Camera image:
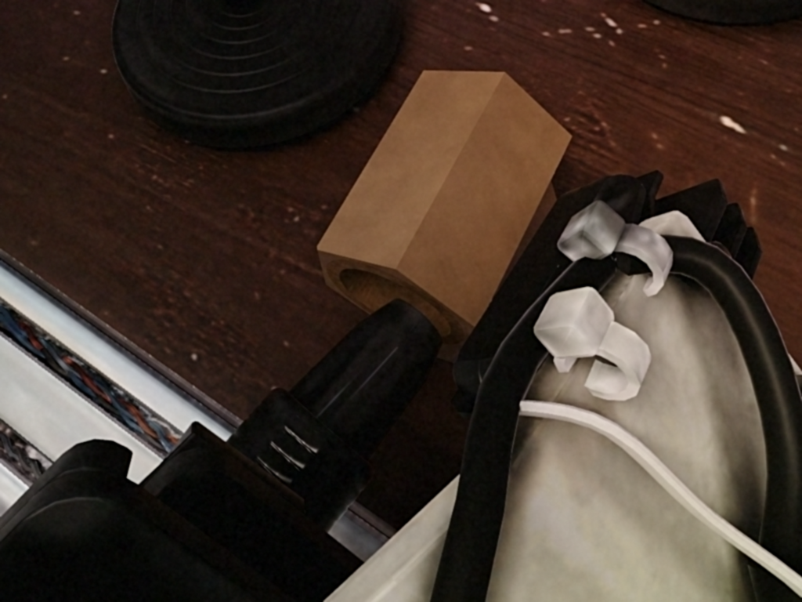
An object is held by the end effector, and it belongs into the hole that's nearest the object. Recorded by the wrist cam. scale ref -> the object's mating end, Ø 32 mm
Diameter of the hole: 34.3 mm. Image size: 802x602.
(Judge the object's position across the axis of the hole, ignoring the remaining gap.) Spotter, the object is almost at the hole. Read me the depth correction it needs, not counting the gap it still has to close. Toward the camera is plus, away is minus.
-14.4 mm

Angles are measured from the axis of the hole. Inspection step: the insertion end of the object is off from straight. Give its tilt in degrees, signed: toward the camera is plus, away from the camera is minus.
5°

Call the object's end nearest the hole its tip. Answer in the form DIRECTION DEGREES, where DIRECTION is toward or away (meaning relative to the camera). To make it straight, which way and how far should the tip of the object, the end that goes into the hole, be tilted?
away 5

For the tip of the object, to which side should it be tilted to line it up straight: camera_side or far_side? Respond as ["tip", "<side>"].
["tip", "far_side"]

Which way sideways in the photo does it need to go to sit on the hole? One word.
left

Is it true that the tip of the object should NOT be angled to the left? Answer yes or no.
no

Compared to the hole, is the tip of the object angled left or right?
Right.
